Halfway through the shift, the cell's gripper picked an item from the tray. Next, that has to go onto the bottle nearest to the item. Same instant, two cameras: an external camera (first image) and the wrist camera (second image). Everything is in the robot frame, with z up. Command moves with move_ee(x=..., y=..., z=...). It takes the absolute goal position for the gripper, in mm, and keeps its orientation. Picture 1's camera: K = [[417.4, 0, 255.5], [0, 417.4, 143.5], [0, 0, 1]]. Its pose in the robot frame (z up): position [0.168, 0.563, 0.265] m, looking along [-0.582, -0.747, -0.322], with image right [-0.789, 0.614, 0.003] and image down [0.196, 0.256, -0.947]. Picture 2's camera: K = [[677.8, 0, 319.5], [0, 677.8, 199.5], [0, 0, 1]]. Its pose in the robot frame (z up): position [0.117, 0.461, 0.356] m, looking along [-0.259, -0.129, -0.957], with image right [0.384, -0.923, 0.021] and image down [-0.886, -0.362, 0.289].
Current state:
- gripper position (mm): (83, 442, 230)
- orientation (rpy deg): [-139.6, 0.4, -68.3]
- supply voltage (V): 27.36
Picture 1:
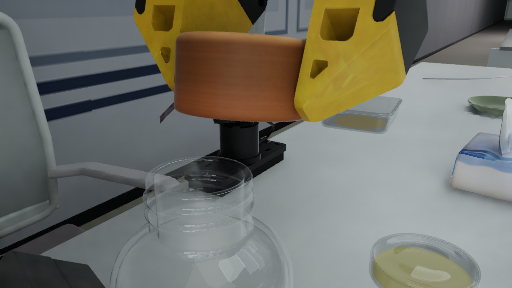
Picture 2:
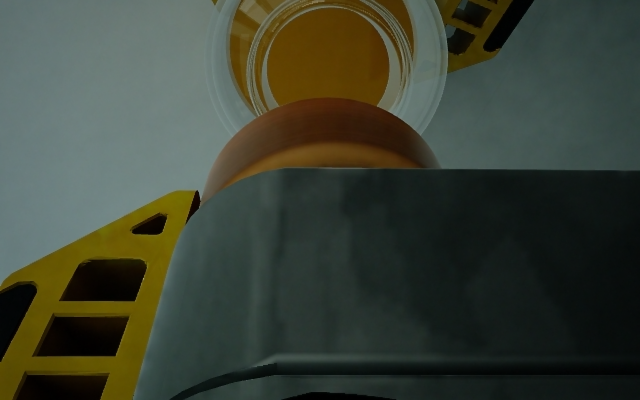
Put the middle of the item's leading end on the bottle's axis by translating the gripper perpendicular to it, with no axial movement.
move_ee(x=106, y=450, z=230)
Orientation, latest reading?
[-139.6, 0.4, -68.3]
